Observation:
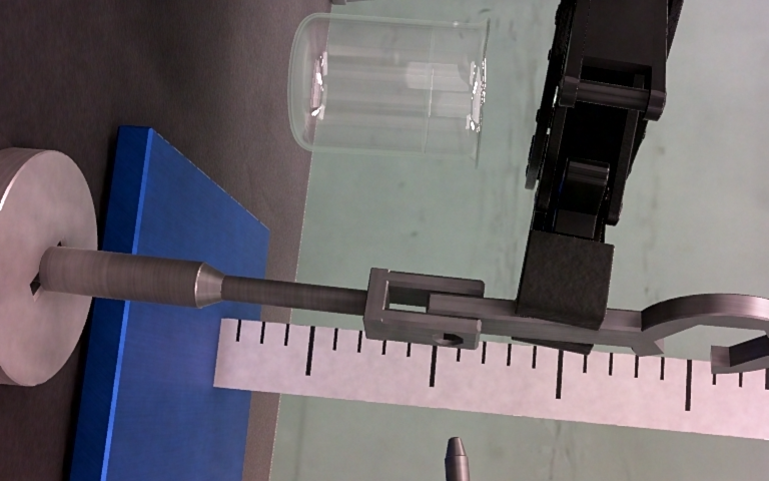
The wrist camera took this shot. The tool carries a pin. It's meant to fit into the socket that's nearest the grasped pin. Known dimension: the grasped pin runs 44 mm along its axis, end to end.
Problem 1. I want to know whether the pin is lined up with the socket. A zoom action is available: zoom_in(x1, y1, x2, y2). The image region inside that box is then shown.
zoom_in(350, 271, 560, 481)
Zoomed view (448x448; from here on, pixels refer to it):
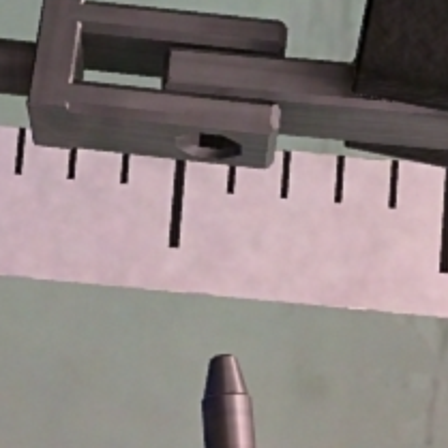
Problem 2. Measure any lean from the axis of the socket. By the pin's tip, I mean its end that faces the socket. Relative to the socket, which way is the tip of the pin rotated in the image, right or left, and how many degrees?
Left, 10.3 degrees
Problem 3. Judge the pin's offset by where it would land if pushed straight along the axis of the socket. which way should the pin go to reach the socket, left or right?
left
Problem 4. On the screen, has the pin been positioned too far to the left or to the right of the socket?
It has been positioned too far to the right.
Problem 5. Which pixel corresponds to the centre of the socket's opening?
[208, 145]
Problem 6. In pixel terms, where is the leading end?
[223, 356]
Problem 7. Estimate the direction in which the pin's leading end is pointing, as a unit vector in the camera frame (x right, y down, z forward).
[-0.04, -0.89, 0.46]
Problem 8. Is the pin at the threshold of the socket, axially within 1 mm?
no
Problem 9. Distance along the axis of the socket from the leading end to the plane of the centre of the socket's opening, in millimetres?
22.3 mm
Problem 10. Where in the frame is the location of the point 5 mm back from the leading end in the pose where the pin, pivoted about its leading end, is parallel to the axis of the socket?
[217, 406]
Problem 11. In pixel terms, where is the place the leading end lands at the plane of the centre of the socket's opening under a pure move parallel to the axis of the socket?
[244, 148]
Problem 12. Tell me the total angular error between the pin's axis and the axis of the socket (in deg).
10.3°
